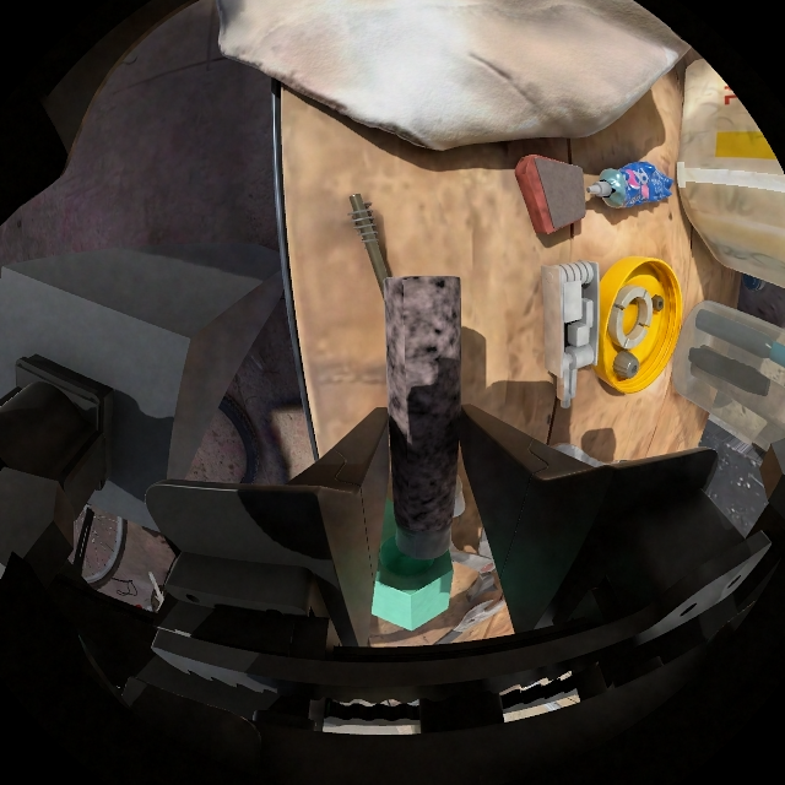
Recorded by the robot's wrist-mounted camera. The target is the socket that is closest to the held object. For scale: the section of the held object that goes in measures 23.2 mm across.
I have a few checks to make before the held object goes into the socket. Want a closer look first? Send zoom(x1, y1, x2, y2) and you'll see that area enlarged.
zoom(220, 340, 560, 680)
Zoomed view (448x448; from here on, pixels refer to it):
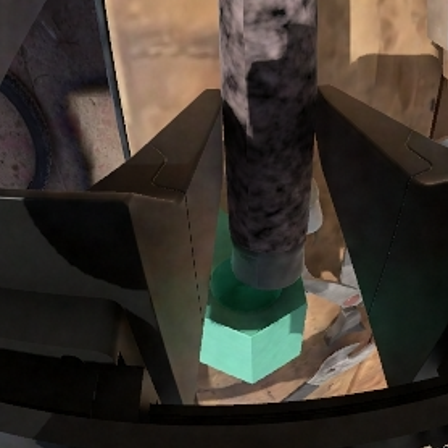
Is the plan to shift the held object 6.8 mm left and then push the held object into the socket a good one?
Not yet. Swing the held object's back end 9° to the near side, pivoting on its leading end. Then make that move, and slide it straight in.
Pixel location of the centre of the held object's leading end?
[267, 266]
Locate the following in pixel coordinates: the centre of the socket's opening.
[246, 282]
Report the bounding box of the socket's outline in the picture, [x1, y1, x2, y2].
[210, 255, 283, 312]
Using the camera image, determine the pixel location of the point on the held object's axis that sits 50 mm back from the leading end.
[268, 120]
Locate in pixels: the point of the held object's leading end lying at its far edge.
[266, 243]
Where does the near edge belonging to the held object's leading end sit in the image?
[268, 292]
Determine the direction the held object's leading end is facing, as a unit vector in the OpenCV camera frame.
[0.04, 0.95, 0.30]
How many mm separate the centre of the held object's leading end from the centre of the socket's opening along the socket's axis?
8.3 mm
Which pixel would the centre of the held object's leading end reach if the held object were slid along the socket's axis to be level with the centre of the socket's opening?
[267, 282]
